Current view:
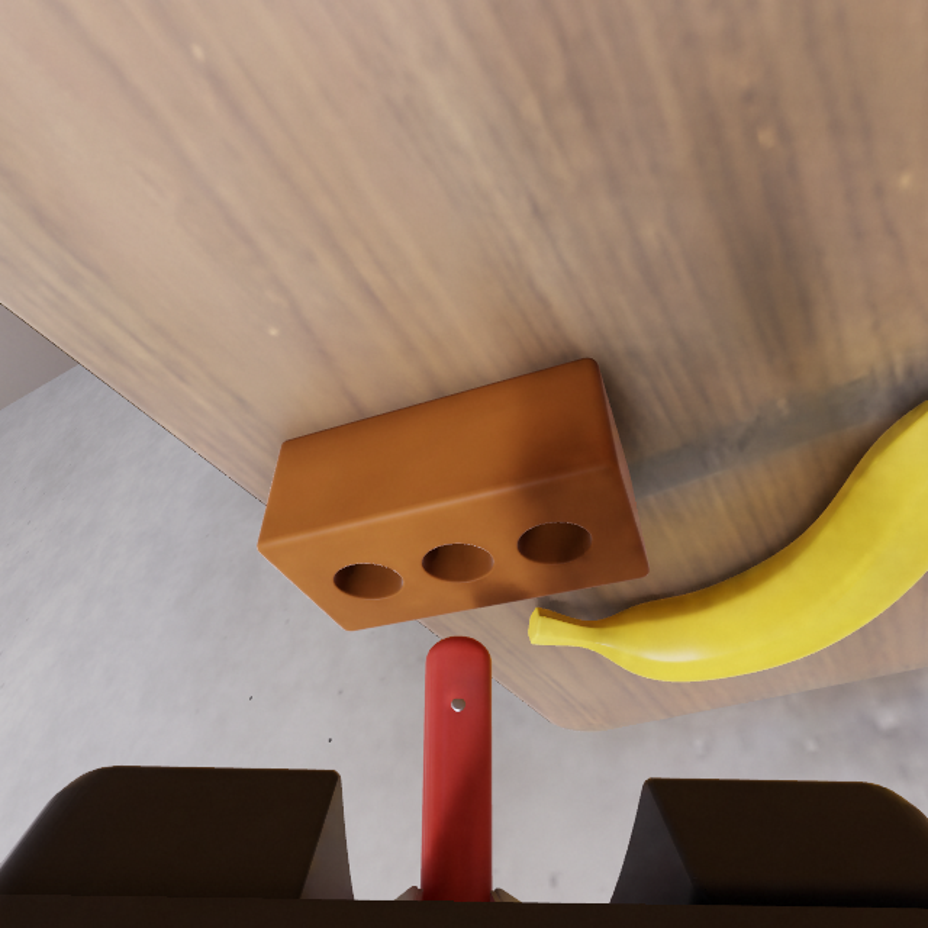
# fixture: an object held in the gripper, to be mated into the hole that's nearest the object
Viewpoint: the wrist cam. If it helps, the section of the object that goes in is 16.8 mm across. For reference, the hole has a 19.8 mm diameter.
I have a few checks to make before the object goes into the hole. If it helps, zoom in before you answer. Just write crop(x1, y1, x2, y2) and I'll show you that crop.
crop(230, 498, 660, 928)
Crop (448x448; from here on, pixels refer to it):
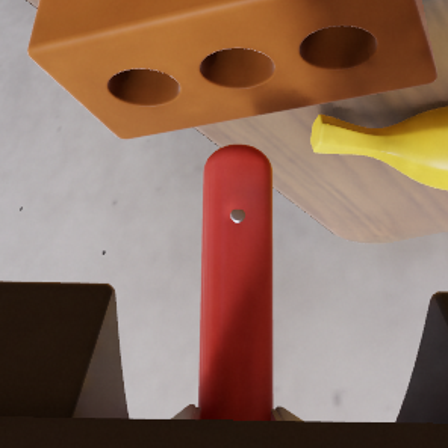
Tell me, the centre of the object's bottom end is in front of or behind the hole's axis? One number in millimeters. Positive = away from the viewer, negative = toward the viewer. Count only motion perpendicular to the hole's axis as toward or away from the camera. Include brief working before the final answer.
Leading end at (238, 148), hole at (237, 69)
Gap along the axis ≈ 23.1 mm
Pushed straight in, it lands at (237, 69)
Its miss has a component of 0.0 px away from the viewer
Scale that way ≈ 2.0 px/mm
Offset = 0.0 / 2.0 = 0.0 mm
So: 0.0
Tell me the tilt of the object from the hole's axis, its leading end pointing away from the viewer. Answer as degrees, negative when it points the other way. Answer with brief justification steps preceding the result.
If it were straight, the object would be seen about 64° from end-on
It's seen about 67° from end-on
Its tail end leans 67 - 64 = 3° away from the viewer, so its leading end points toward the viewer
So: -3
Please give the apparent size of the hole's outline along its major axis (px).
74
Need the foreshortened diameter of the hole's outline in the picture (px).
40
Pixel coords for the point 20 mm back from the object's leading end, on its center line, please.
(237, 231)
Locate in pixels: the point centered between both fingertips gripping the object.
(230, 426)
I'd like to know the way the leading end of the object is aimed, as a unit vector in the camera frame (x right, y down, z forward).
[0.01, -0.79, 0.61]
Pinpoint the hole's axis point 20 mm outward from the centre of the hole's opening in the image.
(238, 137)
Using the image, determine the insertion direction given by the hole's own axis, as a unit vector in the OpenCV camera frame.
[-0.02, -0.76, 0.65]
